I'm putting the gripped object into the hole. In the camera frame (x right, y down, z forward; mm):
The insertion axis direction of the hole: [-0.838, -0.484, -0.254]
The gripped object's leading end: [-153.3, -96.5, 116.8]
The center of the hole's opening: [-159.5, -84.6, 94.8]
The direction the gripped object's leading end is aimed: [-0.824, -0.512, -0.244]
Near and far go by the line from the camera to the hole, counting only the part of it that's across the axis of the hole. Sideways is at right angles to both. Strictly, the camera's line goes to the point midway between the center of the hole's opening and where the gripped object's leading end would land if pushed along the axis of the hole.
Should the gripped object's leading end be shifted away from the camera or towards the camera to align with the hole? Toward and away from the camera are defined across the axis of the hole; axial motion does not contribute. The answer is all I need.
towards

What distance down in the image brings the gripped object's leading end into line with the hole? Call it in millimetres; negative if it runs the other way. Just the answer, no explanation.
13.4

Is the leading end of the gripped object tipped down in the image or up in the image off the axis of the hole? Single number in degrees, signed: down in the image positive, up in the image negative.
-2

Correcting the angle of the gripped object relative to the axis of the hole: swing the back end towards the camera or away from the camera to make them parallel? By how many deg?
1 deg away
